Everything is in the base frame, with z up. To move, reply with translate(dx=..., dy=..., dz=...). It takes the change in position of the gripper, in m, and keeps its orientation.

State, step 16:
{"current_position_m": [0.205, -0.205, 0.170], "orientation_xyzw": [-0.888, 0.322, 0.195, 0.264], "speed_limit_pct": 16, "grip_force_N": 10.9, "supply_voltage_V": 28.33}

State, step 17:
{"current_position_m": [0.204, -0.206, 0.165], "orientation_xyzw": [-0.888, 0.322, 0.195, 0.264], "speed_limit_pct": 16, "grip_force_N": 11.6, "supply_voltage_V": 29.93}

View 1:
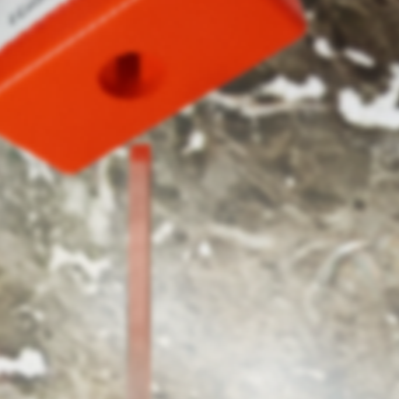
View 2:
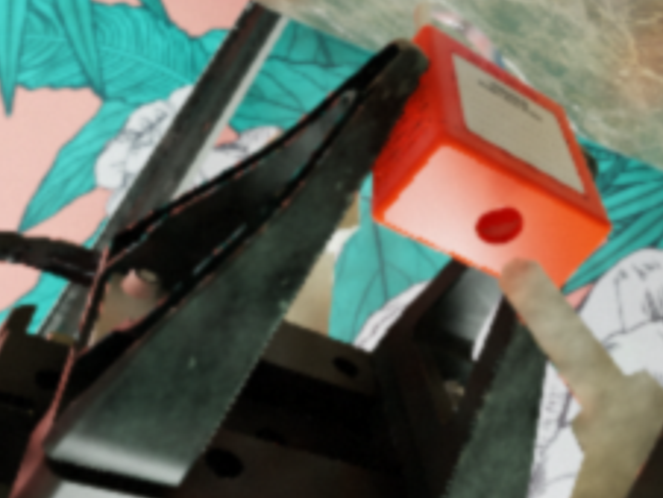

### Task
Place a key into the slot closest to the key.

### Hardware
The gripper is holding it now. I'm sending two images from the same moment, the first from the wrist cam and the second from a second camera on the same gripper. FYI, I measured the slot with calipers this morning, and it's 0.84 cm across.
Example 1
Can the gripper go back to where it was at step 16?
translate(dx=0.001, dy=0.001, dz=0.005)
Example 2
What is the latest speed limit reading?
16%
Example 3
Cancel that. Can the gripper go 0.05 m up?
translate(dx=0.000, dy=0.000, dz=0.050)
